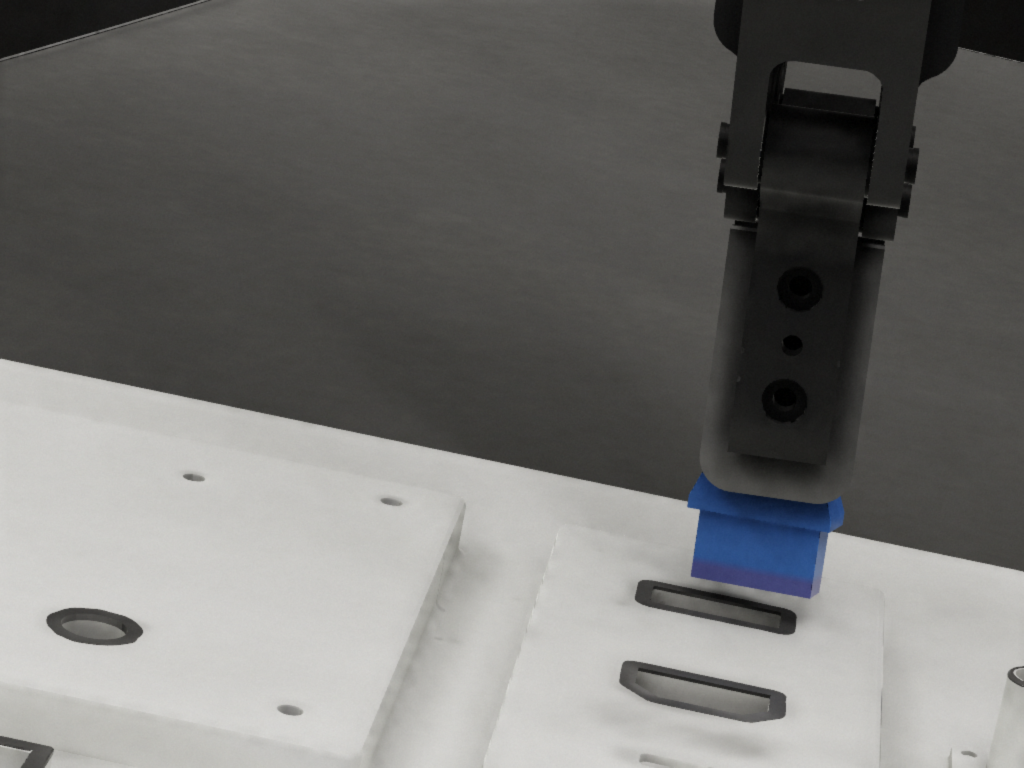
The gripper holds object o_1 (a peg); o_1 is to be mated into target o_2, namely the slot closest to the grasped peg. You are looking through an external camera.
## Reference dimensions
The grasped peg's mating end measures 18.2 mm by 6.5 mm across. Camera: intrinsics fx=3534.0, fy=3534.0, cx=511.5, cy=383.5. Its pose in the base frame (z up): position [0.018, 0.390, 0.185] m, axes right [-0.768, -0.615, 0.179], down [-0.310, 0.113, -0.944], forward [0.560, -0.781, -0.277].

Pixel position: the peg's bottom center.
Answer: (754, 584)

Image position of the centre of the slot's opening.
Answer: (716, 606)

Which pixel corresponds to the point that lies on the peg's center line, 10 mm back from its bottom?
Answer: (764, 518)

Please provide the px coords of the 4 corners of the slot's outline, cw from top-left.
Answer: (653, 585), (782, 612), (780, 628), (649, 601)

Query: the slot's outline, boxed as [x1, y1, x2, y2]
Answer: [649, 585, 782, 628]

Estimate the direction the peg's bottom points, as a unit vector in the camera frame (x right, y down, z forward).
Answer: [-0.13, 0.98, 0.13]

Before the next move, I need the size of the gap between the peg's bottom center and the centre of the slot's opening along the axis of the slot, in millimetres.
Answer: 3.9 mm

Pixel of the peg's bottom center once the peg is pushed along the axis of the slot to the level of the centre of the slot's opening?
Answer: (749, 609)

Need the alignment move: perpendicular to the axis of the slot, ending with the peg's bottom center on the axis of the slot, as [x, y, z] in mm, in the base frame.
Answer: [3.0, 4.4, 0.0]

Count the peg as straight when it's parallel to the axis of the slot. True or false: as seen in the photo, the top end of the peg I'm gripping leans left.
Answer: True

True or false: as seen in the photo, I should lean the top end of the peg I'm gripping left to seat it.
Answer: False

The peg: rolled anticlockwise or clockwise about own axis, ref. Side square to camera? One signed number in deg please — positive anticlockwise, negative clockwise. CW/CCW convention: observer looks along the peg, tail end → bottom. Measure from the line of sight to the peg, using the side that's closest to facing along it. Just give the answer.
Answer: -11

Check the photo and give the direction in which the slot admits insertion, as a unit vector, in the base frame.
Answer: [0.00, 0.00, -1.00]

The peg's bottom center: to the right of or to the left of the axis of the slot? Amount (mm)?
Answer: Right, 4.9 mm

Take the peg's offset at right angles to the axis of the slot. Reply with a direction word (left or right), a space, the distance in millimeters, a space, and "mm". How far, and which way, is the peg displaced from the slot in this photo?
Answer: right 4.9 mm

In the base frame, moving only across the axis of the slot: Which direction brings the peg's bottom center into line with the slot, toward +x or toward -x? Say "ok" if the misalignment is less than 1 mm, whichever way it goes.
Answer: +x

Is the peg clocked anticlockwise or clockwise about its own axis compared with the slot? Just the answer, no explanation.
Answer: Clockwise

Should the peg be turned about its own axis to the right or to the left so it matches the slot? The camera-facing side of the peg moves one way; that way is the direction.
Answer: Right

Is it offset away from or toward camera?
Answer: Away

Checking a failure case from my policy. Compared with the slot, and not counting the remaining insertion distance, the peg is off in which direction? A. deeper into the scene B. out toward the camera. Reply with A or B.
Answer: A

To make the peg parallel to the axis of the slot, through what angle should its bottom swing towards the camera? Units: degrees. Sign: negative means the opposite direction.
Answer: -8

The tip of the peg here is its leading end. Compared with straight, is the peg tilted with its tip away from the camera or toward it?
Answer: It's tilted with its tip toward the camera.

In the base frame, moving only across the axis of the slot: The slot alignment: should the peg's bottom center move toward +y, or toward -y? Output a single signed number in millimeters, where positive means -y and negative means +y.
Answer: -4.4
